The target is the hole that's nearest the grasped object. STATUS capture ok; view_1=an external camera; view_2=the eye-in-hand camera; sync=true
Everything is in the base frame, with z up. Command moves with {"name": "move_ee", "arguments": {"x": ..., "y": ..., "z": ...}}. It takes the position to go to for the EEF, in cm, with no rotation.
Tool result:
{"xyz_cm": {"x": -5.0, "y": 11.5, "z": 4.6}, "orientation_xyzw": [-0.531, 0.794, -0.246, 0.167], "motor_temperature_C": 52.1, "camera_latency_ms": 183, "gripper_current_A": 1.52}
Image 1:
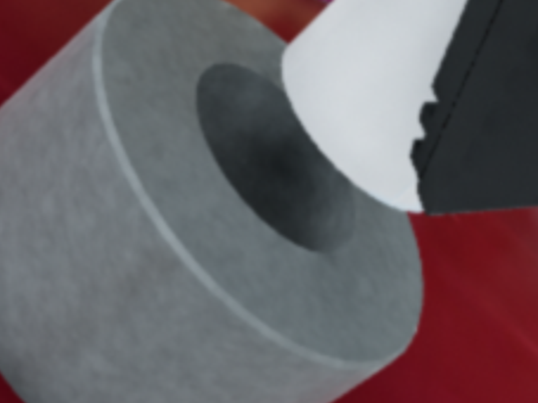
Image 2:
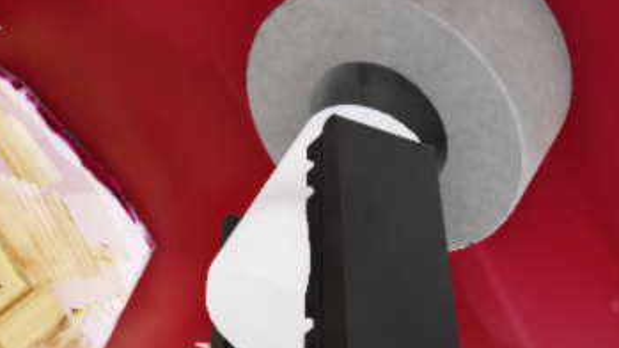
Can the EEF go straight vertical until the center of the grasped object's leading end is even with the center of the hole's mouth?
{"name": "move_ee", "arguments": {"x": -5.0, "y": 11.5, "z": 3.3}}
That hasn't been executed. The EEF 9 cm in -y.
{"name": "move_ee", "arguments": {"x": -5.0, "y": 2.5, "z": 4.6}}
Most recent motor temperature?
52.1 C
